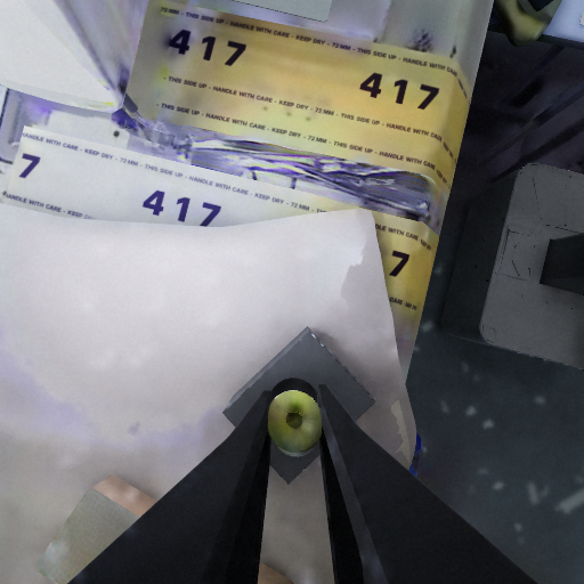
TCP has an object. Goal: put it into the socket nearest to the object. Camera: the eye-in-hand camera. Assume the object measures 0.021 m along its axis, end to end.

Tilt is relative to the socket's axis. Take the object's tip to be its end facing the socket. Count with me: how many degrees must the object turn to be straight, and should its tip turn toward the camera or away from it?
34 degrees, toward the camera.

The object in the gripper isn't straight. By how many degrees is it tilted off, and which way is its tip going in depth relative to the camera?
34°, tip away from the camera

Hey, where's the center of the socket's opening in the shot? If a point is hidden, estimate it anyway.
(294, 404)

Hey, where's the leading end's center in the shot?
(295, 428)

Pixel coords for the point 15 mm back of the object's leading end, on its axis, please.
(294, 420)

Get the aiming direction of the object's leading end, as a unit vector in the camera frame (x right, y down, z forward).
[0.02, 0.59, 0.81]

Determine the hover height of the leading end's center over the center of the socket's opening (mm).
25.8

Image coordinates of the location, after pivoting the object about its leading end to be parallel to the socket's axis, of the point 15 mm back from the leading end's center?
(295, 448)

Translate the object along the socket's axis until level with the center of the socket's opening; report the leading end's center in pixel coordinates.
(295, 403)
